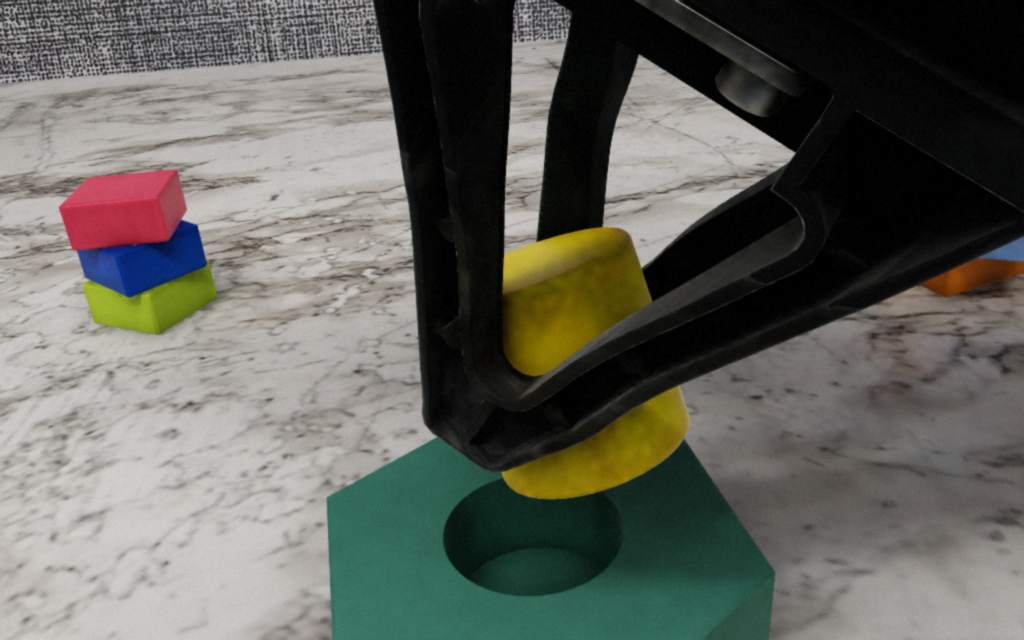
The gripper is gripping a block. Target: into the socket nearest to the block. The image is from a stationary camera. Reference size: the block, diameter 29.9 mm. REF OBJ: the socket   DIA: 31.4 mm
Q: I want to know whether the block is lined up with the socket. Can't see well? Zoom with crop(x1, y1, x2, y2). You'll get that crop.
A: crop(370, 140, 870, 640)
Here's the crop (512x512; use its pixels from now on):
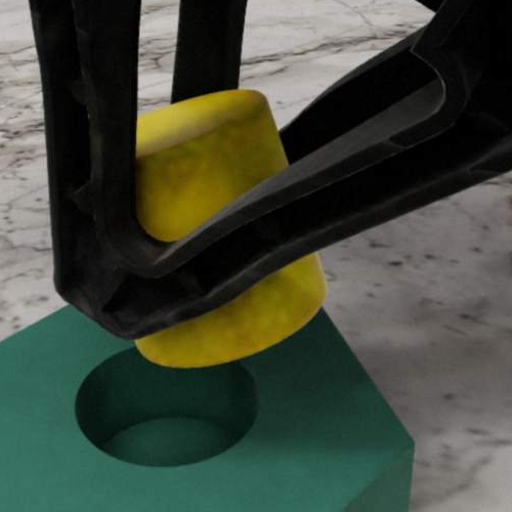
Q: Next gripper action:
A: Swing the block's top 16° right and 11° toward the camera, pivoting on its leading end. Shift the block 11 mm left and 8 mm away from the camera. Then push it straight in.
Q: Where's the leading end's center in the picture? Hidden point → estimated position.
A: (232, 315)
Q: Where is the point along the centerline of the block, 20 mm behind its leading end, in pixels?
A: (188, 195)
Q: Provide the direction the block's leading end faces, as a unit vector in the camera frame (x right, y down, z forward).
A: [0.34, 0.91, 0.25]
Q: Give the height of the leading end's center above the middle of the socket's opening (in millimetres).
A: 23
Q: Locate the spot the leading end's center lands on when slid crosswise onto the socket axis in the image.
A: (159, 287)
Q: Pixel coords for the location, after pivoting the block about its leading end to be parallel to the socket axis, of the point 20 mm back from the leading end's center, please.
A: (229, 198)
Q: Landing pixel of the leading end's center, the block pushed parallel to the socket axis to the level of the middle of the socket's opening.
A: (234, 430)
